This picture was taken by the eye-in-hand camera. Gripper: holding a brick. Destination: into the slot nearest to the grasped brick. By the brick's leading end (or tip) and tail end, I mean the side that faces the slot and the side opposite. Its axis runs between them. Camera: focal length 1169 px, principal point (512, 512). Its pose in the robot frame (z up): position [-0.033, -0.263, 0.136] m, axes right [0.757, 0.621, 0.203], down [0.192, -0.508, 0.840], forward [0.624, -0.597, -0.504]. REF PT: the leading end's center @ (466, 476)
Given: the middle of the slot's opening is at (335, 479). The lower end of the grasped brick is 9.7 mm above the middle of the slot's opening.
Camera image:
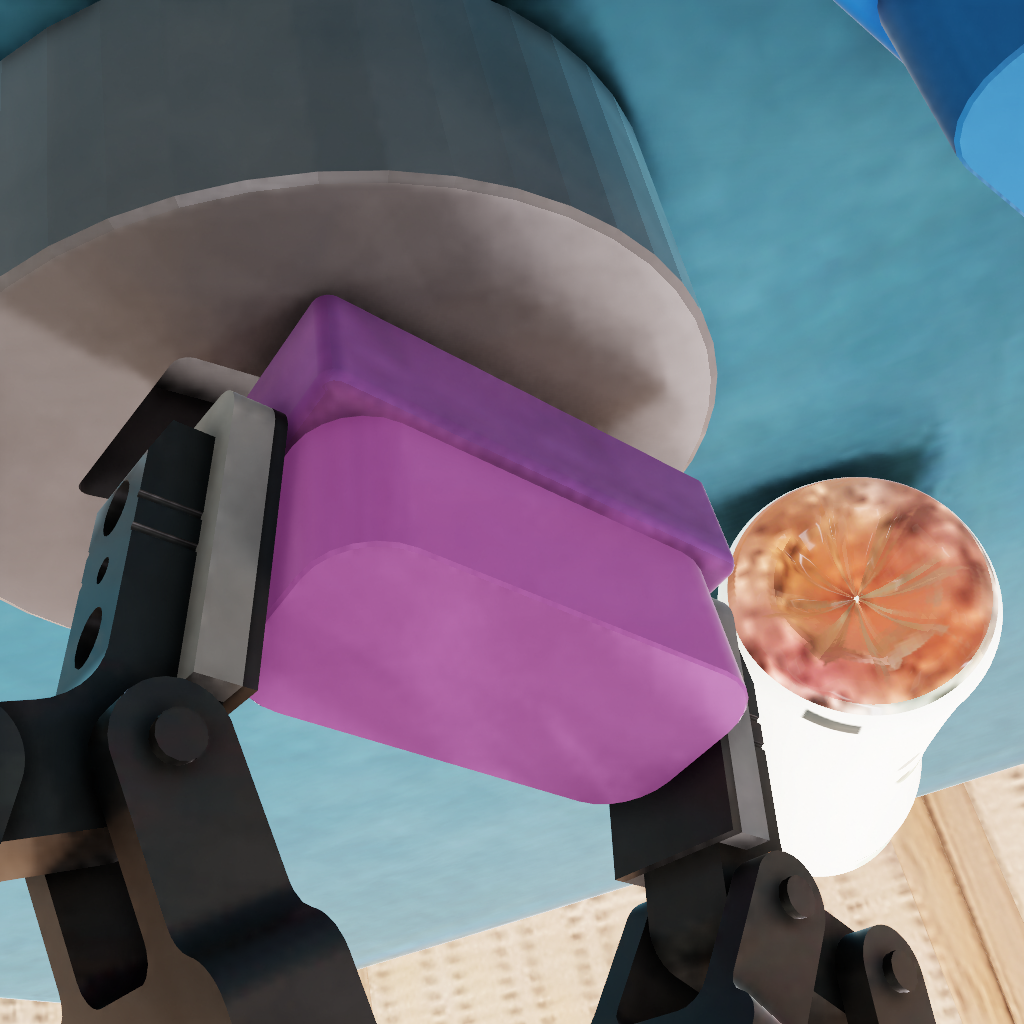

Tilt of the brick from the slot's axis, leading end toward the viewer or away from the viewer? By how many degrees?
away, 16°

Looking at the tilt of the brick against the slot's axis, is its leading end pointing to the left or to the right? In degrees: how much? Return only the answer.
right, 2°

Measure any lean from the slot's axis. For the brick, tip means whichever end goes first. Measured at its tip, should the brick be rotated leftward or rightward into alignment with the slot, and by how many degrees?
Leftward, 2°

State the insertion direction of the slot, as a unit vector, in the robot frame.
[0.00, 0.00, -1.00]

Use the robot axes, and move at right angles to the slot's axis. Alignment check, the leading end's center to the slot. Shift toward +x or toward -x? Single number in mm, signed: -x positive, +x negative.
8.0

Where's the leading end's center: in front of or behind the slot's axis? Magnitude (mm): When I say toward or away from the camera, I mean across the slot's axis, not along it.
in front, 9.4 mm

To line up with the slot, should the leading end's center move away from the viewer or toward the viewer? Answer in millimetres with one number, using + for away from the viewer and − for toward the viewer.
9.4

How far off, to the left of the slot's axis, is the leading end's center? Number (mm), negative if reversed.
-18.5

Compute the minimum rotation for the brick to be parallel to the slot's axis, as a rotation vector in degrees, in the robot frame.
[11, 12, 0]
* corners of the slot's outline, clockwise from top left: (179, 353), (567, 468), (445, 567), (73, 491)
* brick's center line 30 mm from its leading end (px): (498, 638)
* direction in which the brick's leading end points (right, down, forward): [-0.16, -0.68, 0.72]
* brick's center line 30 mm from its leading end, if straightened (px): (509, 671)
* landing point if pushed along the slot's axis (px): (453, 421)
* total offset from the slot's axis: 20.8 mm
